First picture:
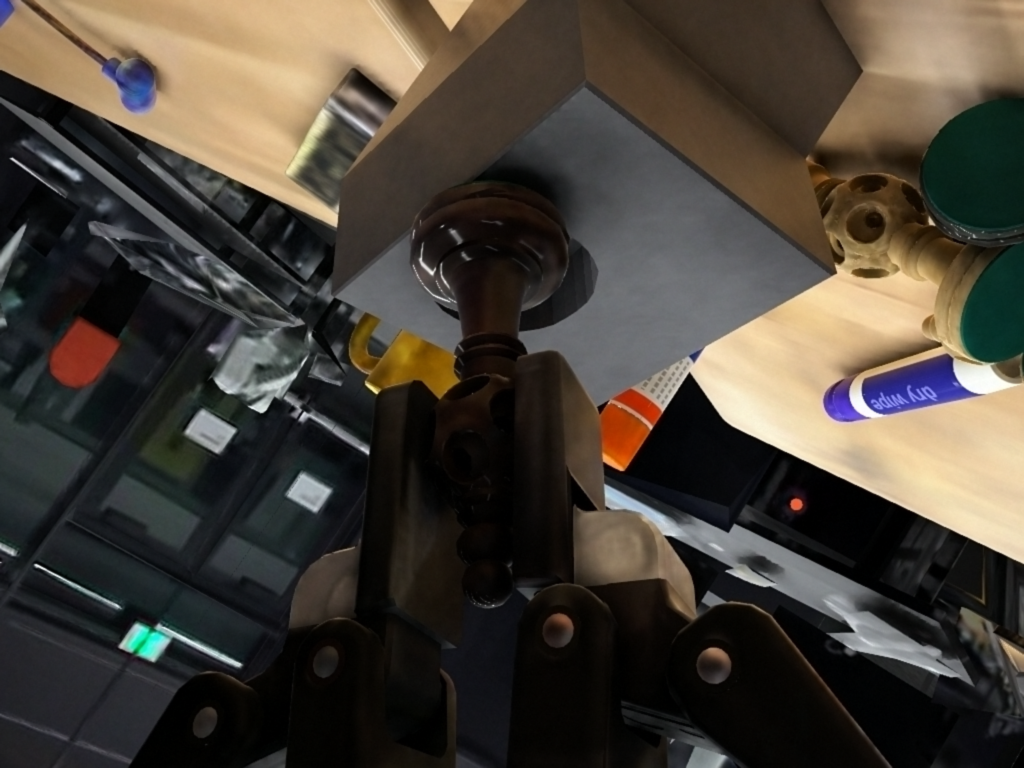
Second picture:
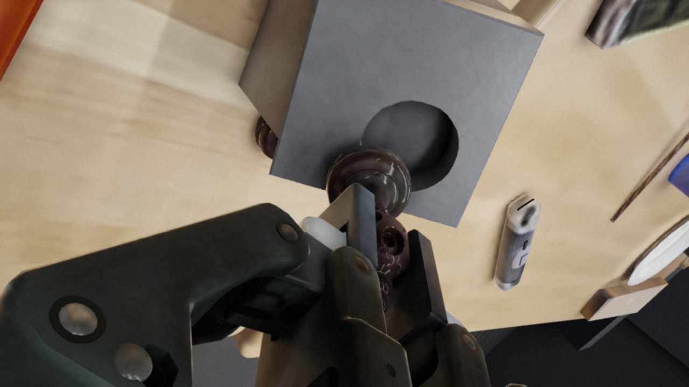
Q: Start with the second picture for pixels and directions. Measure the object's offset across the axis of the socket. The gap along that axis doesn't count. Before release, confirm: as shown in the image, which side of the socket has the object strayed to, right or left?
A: Left
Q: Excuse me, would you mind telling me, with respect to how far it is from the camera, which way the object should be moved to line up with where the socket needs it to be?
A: Nearer the camera
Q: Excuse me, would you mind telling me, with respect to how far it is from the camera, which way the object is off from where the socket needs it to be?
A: Too far from the camera
